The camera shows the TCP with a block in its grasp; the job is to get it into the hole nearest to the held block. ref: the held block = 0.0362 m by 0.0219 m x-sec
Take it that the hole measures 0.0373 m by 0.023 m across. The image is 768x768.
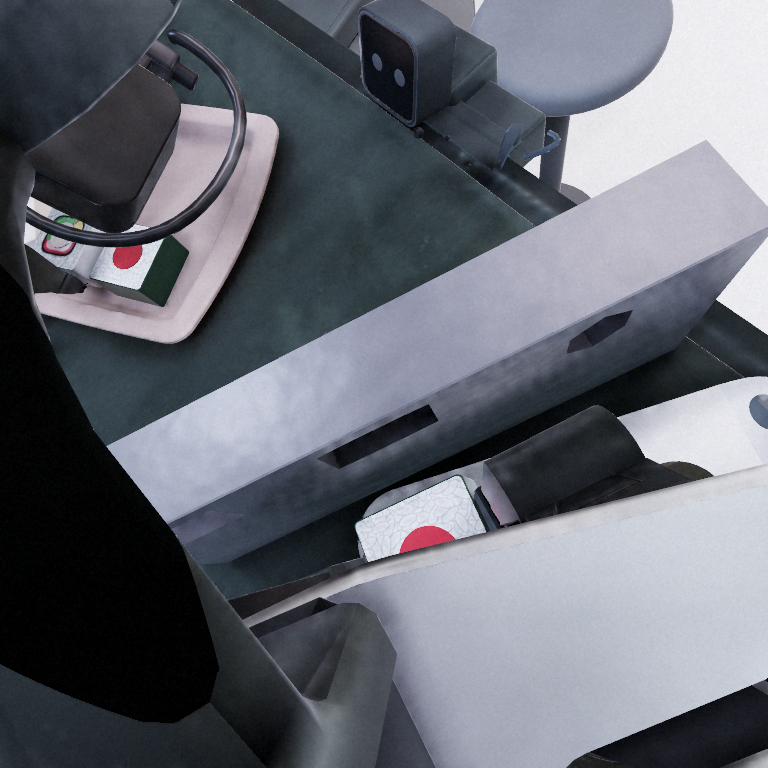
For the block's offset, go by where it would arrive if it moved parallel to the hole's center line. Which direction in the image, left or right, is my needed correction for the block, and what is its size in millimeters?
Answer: Left, 2 mm

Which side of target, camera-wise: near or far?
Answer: Far.

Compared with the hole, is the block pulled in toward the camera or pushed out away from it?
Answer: Pushed out
